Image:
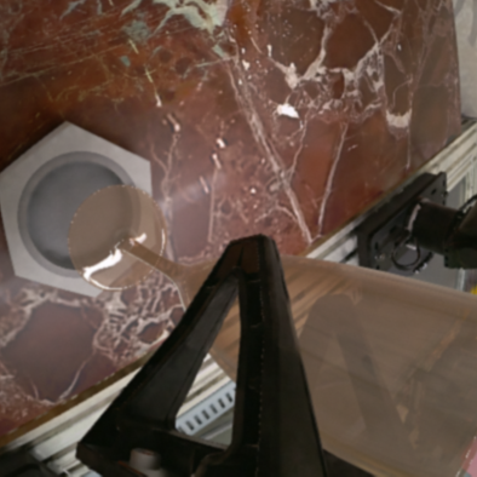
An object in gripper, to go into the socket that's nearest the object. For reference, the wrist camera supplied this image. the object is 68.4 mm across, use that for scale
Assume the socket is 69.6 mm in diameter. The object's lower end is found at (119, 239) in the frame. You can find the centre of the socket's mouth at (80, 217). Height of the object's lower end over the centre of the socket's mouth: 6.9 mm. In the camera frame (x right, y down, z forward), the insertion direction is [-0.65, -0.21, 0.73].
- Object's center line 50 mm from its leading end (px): (154, 260)
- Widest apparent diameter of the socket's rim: 110 px
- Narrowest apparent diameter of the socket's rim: 105 px
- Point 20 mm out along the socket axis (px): (87, 227)
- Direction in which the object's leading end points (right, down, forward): [-0.72, -0.10, 0.69]
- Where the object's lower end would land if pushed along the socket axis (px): (116, 235)

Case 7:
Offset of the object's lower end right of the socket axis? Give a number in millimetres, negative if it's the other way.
21.1

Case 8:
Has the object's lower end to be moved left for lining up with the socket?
Yes

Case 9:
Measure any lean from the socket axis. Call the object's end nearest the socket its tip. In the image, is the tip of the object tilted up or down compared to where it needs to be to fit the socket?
down

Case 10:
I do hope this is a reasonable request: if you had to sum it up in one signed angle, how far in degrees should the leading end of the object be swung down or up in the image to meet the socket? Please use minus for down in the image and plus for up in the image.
+5°

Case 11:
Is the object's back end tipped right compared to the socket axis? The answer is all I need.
Yes

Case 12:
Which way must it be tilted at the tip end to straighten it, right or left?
right

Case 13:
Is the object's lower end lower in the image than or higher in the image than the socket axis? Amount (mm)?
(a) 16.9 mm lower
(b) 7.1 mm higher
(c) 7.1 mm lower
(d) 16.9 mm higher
a

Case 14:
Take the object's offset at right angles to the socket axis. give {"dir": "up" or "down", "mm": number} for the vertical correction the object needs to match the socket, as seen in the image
{"dir": "up", "mm": 16.9}
